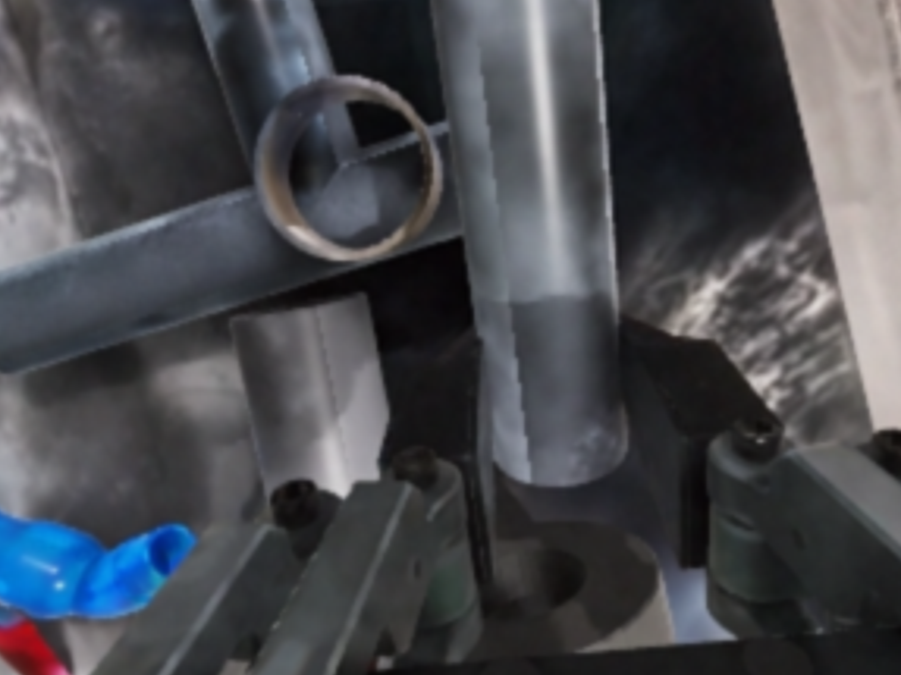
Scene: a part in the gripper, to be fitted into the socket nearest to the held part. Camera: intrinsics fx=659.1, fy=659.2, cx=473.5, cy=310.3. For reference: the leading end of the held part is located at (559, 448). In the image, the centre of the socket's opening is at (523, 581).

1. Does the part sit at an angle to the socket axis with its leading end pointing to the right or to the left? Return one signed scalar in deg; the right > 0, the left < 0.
-6
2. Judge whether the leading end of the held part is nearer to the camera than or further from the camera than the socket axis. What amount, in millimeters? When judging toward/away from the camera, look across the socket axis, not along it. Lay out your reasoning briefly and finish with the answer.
Leading end at (559, 448), socket at (523, 581)
Gap along the axis ≈ 29.4 mm
Pushed straight in, it lands at (590, 583)
Its miss has a component of 16.1 px nearer to the camera
Scale that way ≈ 2.46 px/mm
Offset = 16.1 / 2.46 = 6.5 mm
Answer: nearer, 6.5 mm
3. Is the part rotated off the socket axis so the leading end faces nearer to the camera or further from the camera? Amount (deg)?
further, 13 deg
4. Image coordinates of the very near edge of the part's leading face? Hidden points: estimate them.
(570, 486)
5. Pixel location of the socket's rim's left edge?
(461, 595)
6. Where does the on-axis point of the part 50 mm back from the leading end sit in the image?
(534, 205)
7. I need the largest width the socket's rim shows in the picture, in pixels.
128 px
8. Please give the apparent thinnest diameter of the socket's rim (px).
66 px
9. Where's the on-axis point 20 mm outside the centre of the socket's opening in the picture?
(502, 495)
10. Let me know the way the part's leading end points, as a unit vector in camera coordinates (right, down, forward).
[0.13, 0.94, 0.32]
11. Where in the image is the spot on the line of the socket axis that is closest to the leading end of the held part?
(492, 454)
